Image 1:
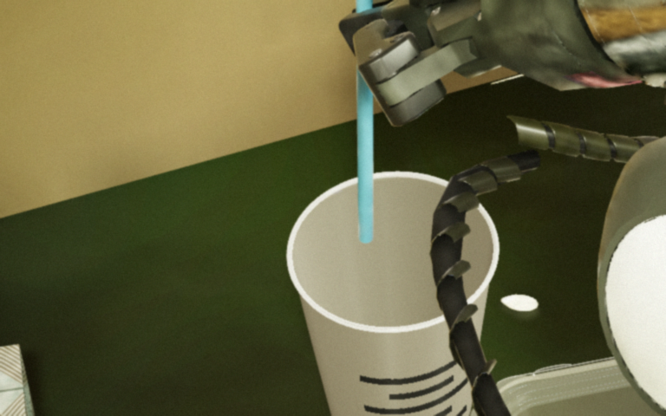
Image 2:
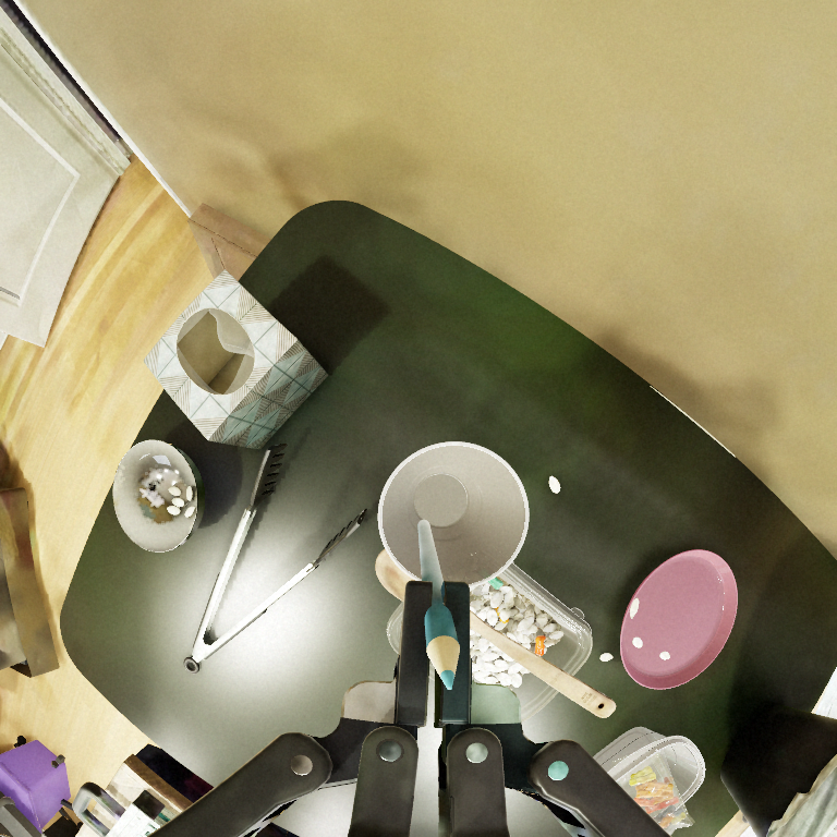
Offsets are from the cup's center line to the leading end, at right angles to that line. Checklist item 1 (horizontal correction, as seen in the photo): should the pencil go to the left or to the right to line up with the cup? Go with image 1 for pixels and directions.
Right
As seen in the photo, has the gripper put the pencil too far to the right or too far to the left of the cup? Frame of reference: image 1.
It has put it too far to the left.
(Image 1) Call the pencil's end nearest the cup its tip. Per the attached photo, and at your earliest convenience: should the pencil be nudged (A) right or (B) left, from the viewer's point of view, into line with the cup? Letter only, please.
A
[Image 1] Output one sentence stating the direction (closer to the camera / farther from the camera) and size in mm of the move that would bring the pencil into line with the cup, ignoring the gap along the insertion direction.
Move it 16.3 mm farther from the camera.
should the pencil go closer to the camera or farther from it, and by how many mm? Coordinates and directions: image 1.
farther from the camera, 16.3 mm
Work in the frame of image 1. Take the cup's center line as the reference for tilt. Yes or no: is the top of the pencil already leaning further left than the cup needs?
no
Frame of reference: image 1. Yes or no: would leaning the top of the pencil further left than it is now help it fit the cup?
yes
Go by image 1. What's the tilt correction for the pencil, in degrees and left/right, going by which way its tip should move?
3° right
